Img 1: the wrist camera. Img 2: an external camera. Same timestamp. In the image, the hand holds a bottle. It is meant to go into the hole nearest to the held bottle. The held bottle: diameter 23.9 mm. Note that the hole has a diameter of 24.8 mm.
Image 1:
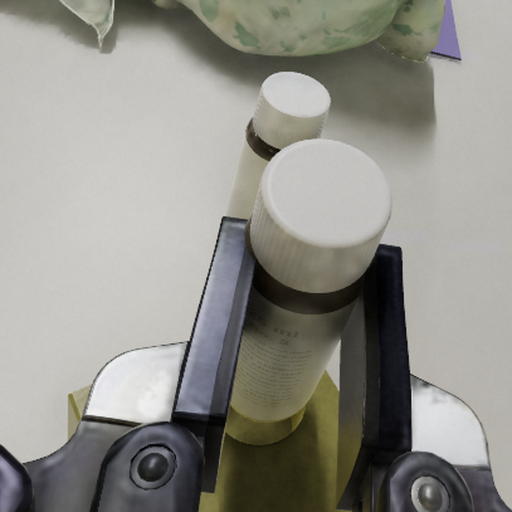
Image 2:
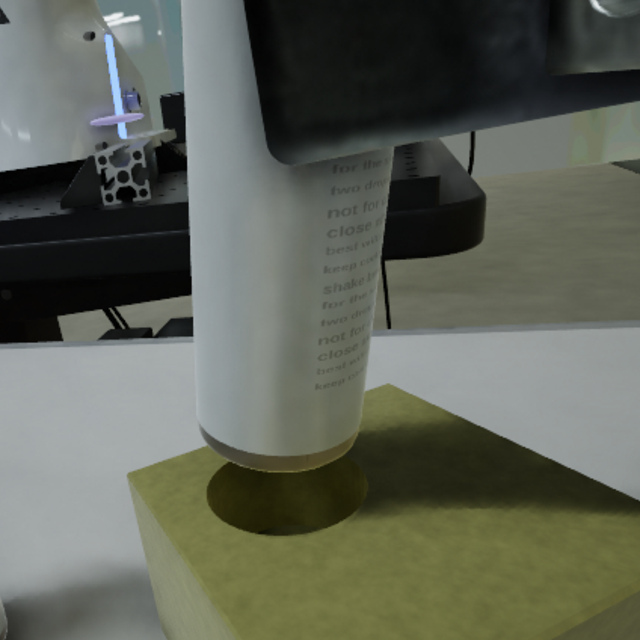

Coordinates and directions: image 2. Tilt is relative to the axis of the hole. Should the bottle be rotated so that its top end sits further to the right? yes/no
no

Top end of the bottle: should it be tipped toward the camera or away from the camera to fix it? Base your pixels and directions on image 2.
away

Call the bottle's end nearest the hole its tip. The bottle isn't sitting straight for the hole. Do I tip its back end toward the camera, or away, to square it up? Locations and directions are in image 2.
Away

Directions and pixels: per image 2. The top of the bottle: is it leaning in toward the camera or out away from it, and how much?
In toward the camera, 4 degrees
